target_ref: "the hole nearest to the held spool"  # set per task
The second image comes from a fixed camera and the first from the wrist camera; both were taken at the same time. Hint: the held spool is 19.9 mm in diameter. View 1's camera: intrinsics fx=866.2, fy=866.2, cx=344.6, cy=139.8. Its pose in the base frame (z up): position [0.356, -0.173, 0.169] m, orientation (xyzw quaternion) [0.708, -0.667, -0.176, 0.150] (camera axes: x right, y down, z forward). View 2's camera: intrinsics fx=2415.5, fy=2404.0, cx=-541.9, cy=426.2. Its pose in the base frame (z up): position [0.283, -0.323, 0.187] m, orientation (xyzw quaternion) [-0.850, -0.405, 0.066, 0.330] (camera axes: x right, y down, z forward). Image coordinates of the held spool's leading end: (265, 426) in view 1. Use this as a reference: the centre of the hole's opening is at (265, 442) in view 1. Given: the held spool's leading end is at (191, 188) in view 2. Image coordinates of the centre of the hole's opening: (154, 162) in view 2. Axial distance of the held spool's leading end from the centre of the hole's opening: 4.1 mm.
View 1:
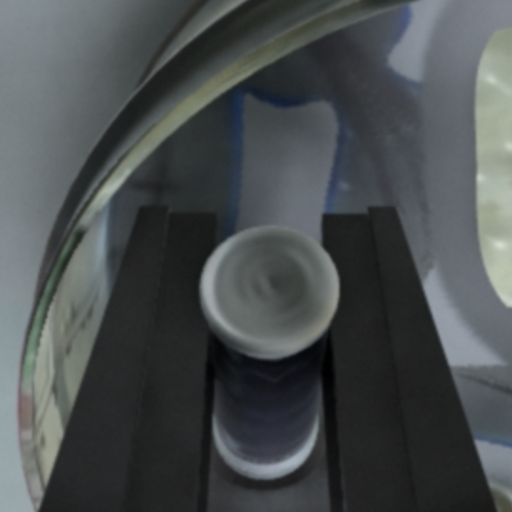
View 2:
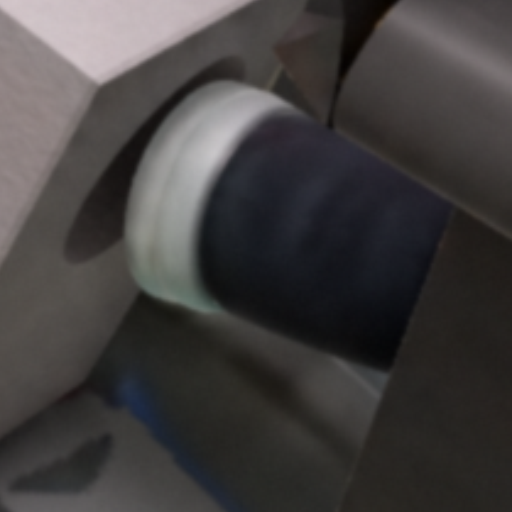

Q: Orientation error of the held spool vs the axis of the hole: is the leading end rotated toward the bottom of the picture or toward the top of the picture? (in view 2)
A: Down
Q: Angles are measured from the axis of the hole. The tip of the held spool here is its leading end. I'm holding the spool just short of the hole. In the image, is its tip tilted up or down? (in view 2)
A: Down
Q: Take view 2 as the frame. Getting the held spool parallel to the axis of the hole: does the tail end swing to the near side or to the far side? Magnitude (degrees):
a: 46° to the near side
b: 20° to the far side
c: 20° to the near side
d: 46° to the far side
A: b
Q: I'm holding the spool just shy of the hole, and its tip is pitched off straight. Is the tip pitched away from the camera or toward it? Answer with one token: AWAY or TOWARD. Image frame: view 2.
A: AWAY
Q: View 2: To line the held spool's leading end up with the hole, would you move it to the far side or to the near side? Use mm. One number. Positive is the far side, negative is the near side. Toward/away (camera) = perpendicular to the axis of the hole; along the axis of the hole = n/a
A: 0.1
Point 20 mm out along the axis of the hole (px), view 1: (266, 362)
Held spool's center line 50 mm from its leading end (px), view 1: (269, 310)
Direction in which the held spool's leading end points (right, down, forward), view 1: [-0.08, 0.60, 0.79]
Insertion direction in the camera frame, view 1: [-0.05, 0.89, 0.45]
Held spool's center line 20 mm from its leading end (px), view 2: (392, 253)
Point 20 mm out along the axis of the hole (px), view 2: (334, 301)
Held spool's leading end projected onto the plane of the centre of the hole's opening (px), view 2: (155, 160)
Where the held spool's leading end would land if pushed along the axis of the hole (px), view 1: (265, 442)
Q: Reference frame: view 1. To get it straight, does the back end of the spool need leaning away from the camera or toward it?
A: Away from the camera
